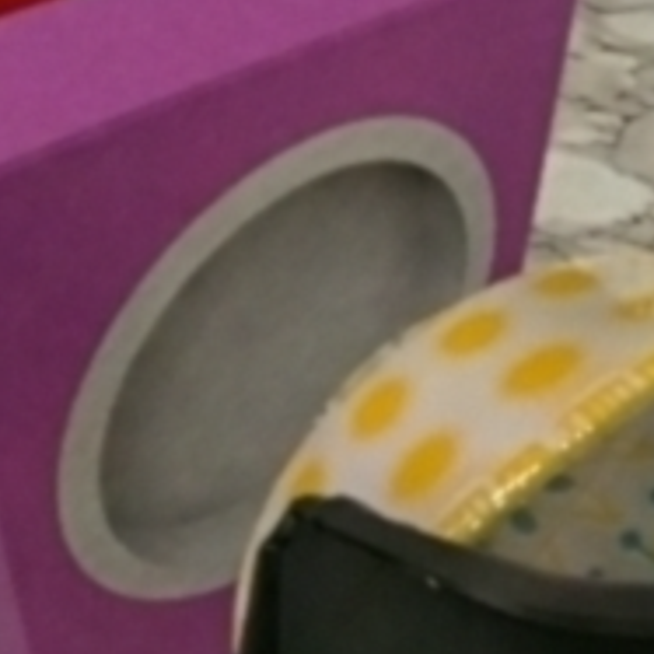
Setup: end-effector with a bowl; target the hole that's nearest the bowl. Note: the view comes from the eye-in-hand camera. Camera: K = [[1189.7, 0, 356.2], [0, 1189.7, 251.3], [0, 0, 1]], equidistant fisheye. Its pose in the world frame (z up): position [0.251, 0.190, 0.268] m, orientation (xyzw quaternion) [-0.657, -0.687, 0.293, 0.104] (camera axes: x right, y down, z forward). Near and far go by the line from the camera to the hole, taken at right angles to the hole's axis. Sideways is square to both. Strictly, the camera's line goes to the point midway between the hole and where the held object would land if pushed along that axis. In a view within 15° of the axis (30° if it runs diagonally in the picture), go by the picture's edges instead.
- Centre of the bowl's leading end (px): (435, 434)
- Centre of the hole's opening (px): (300, 378)
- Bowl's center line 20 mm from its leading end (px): (507, 514)
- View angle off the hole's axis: 59°
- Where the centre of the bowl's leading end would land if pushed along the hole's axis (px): (362, 376)
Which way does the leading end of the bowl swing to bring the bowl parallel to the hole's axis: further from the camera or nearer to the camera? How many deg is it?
11° nearer
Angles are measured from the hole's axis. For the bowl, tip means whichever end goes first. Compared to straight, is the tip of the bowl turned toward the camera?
No
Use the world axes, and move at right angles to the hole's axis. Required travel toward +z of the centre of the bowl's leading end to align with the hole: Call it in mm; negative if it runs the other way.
13.8
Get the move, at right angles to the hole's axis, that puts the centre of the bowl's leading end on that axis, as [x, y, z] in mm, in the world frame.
[7.3, -5.8, 13.8]
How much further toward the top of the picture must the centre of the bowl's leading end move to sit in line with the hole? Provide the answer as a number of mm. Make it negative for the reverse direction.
-6.6
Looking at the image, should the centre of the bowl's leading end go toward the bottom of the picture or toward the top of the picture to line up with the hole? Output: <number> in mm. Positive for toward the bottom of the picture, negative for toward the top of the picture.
6.6
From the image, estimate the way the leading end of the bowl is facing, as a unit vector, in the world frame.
[-0.74, -0.65, -0.16]
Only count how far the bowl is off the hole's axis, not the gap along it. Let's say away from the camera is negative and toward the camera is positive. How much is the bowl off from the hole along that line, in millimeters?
-15.3 mm
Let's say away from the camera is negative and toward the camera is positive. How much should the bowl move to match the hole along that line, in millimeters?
+15.3 mm
